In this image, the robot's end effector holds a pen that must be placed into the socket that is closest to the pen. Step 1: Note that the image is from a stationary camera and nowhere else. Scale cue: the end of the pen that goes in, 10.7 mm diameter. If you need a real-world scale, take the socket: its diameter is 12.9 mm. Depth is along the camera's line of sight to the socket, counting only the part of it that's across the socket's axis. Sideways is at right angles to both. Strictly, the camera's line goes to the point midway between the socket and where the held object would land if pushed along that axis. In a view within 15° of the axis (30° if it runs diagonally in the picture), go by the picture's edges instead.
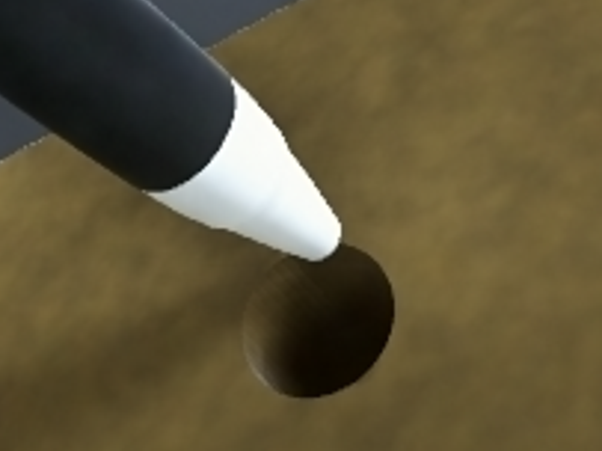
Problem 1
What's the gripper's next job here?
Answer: Swing the pen's rear end 8° right and 9° closer to the camera, pivoting on its leading end. Move the pen 4.4 mm left and 3.6 mm closer to the camera. Then guide it straight in.

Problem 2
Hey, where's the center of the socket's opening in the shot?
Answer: x=316, y=317

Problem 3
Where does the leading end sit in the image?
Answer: x=322, y=239

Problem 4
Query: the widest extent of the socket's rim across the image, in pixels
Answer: 166 px

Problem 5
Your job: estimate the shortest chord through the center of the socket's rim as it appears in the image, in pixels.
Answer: 141 px

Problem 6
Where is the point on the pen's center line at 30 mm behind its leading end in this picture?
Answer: x=68, y=41

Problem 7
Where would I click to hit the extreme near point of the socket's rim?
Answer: x=364, y=374

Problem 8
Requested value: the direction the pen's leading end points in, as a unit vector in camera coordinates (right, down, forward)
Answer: [0.59, 0.54, 0.60]

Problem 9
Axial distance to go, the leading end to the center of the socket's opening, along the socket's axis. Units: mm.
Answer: 2.2 mm

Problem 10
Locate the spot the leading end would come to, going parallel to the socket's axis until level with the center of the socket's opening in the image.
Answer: x=332, y=251
